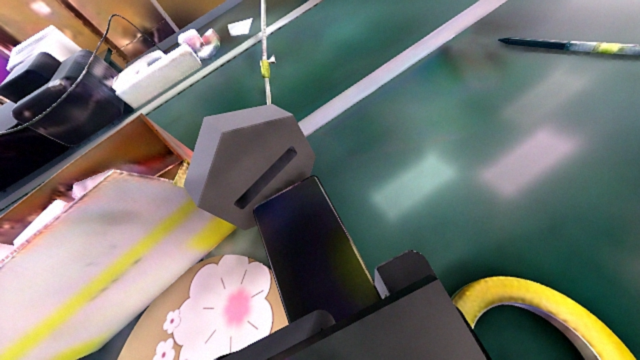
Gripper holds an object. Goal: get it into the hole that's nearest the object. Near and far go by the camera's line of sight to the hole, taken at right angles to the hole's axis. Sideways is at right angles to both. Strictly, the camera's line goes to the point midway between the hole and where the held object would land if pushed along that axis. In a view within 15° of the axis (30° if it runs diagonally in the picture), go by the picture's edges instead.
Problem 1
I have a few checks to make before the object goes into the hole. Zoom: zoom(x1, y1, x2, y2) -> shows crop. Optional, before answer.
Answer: zoom(190, 70, 480, 360)
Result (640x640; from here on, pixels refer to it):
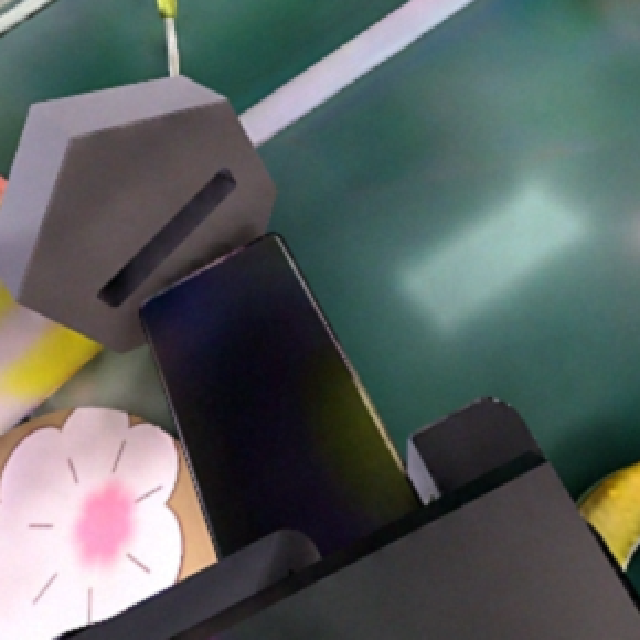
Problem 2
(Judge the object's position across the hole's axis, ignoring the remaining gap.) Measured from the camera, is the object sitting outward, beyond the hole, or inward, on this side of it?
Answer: Outward
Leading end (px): [209, 268]
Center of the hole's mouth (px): [170, 236]
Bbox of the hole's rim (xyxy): [93, 165, 238, 309]
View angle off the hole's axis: 45 deg
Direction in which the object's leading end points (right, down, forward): [-0.42, -0.78, 0.47]
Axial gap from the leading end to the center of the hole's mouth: 11.7 mm
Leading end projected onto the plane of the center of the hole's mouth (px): [194, 255]
